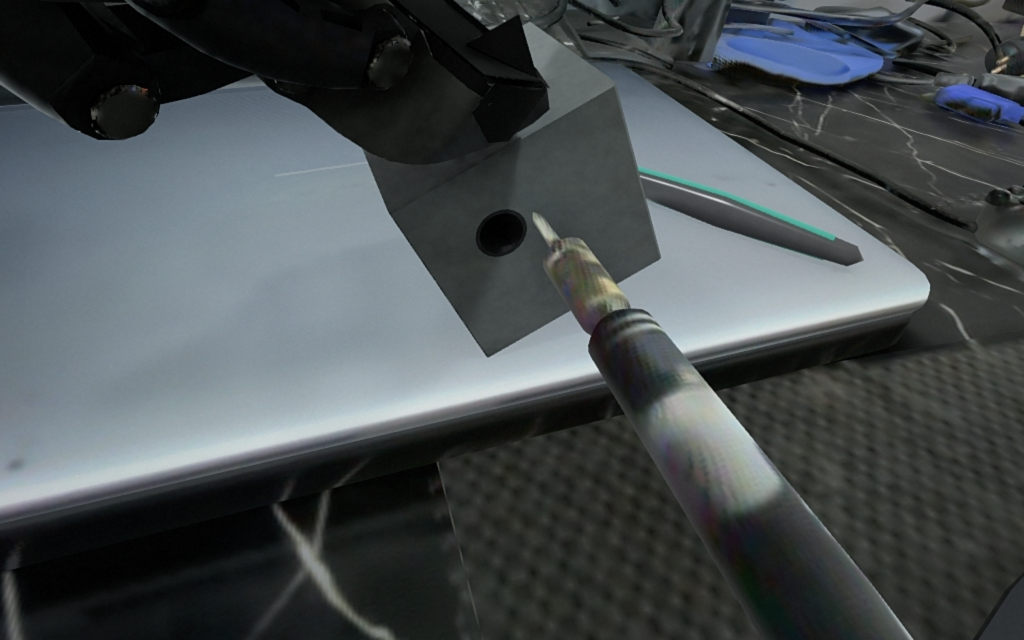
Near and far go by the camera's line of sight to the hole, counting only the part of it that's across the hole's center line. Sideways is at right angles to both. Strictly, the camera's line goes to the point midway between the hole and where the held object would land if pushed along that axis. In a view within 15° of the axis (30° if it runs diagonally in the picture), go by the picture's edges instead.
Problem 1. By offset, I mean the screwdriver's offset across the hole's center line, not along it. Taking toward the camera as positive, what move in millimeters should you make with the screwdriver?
-2.8 mm

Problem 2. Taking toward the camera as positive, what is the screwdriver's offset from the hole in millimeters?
2.8 mm

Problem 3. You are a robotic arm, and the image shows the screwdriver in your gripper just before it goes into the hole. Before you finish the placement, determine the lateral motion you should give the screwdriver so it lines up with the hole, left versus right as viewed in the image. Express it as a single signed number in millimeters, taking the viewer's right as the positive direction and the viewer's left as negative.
-8.9 mm

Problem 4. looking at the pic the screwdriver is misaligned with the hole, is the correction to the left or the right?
to the left
